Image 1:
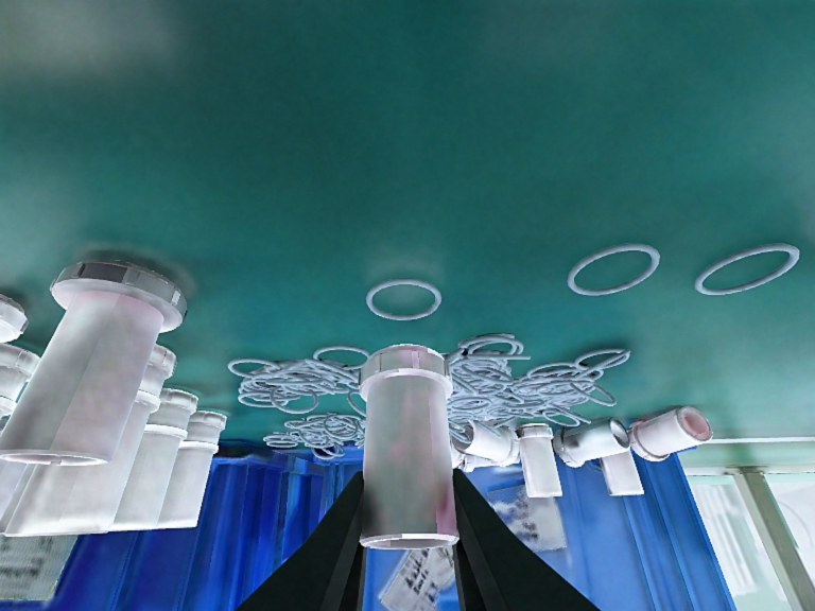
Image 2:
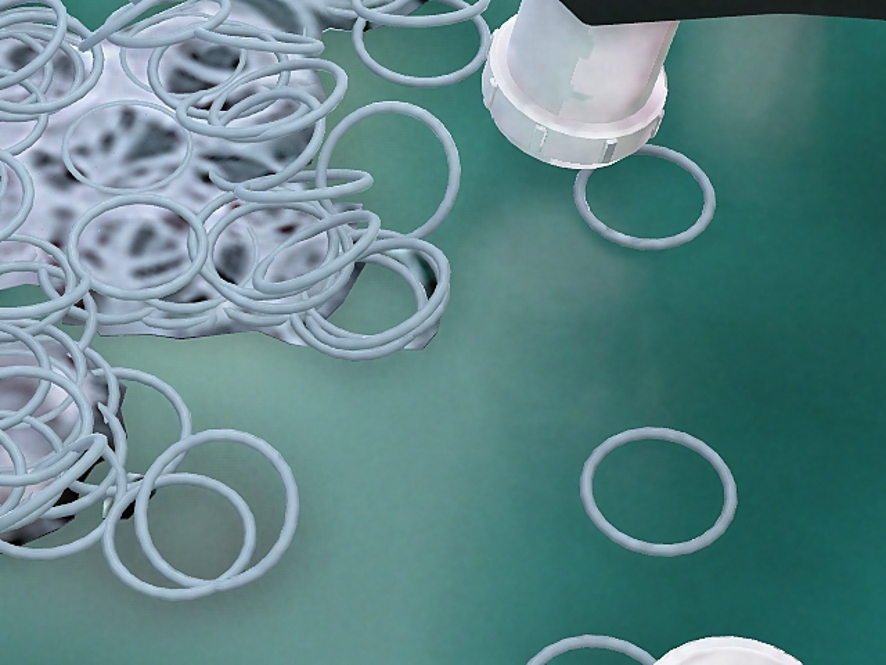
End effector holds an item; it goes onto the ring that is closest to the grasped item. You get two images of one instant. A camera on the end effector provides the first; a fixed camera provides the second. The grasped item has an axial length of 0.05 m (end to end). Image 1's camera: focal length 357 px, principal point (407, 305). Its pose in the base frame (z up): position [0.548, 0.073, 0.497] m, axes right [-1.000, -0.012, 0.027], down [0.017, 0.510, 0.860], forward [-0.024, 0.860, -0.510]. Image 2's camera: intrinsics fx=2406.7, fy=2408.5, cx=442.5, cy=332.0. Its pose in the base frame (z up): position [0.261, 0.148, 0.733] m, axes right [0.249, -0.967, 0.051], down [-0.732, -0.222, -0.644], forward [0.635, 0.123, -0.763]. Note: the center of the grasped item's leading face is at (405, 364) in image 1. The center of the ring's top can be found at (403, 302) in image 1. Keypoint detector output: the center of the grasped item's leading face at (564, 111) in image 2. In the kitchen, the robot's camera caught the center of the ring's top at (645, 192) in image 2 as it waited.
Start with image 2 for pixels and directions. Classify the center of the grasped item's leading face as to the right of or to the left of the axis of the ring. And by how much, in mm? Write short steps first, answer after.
Leading end at (564, 111), ring at (645, 192)
Gap along the axis ≈ 15.1 mm
Pushed straight on, it lands at (556, 174)
Its miss has a component of 90.3 px to the left
Scale that way ≈ 5.88 px/mm
Offset = 90.3 / 5.88 = 15.4 mm
Final answer: left, 15.4 mm

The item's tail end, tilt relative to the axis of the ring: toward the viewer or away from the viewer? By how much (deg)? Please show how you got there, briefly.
Leading end at (564, 111)
10 mm back along its center line: (579, 69)
If it were straight, that would be at (570, 67)
The difference has a component of 0.4 px toward the viewer
At about 4.24 px/mm, that's 0.4 / 4.24 = 0.1 mm
Its tail end leans asin(0.1 / 10) = 1° that way, so its leading end points away from the viewer
Final answer: toward, 1°

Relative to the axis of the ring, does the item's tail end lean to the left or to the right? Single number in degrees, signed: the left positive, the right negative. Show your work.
Leading end at (564, 111)
10 mm back along its center line: (579, 69)
If it were straight, that would be at (570, 67)
The difference has a component of 9.5 px to the right
At about 6.15 px/mm, that's 9.5 / 6.15 = 1.5 mm
Its tail end leans asin(1.5 / 10) = 9° that way, so its leading end points to the left
Final answer: -9

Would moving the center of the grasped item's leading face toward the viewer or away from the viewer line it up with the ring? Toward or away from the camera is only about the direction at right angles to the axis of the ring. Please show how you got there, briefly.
Image 2: leading end at (564, 111), ring at (645, 192)
Image 1: leading end at (405, 364), ring at (403, 302)
Let g be the gap along the axis, d the offset away from image 2's camera, and s the offset to the right in image 2
s ≈ -15.4 mm
In image 2 it looks 11.1 mm out along the axis: 0.7 g + 0.72 d + 0.02 s = 11.1
In image 1 it looks 0.1 mm across the axis (right is positive): -1.0 d - 0.09 s = 0.1
Solving: g = 15.0 mm, d = 1.3 mm
Final answer: toward

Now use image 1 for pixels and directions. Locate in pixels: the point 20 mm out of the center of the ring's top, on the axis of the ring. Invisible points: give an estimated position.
(405, 361)

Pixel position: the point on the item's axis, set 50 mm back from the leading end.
(409, 542)

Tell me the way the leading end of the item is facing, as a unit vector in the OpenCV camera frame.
[-0.02, -0.77, 0.64]

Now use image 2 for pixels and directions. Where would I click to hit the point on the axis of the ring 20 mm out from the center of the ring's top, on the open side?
(659, 108)

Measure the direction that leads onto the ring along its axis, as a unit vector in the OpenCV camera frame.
[-0.05, 0.64, 0.76]

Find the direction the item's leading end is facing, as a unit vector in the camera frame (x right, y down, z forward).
[-0.20, 0.61, 0.77]

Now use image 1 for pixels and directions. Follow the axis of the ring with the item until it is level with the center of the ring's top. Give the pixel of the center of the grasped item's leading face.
(404, 325)

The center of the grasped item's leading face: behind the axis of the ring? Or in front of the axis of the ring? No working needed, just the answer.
behind
